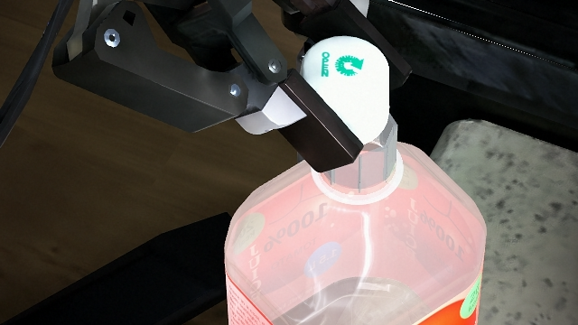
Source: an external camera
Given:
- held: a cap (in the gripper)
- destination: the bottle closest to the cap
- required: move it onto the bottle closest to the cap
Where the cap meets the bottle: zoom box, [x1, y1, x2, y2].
[240, 10, 450, 220]
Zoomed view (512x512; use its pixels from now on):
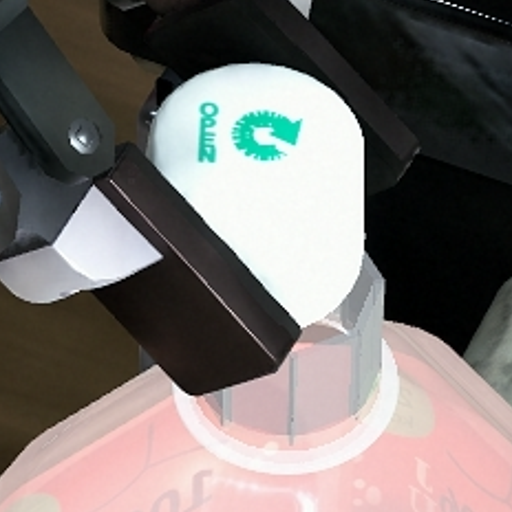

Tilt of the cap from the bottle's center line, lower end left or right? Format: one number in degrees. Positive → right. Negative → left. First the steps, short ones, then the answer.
Lower end at (247, 246)
20 mm back along its center line: (255, 156)
If it were straight, that would be at (248, 153)
The difference has a component of 6.9 px right
At about 7.29 px/mm, that's 6.9 / 7.29 = 0.9 mm
Its top leans asin(0.9 / 20) = 3° that way, so its lower end points left
Answer: -3

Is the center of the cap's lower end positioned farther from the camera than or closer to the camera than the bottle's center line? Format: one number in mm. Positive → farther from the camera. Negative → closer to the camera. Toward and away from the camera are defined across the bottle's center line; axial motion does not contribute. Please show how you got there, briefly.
Lower end at (247, 246), bottle at (288, 284)
Gap along the axis ≈ 5.7 mm
Pushed straight on, it lands at (246, 272)
Its miss has a component of 11.9 px farther from the camera
Scale that way ≈ 5.45 px/mm
Offset = 11.9 / 5.45 = 2.2 mm
Answer: +2.2

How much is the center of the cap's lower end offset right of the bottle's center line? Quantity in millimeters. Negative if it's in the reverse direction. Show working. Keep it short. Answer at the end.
Lower end at (247, 246), bottle at (288, 284)
Gap along the axis ≈ 5.7 mm
Pushed straight on, it lands at (246, 272)
Its miss has a component of 41.7 px left
Scale that way ≈ 7.1 px/mm
Offset = 41.7 / 7.1 = 5.9 mm
Answer: -5.9
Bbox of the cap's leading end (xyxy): [131, 157, 362, 338]
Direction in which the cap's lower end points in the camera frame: [-0.04, 0.60, 0.80]
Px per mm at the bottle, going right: 7.1
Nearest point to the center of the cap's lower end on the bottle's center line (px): (288, 259)
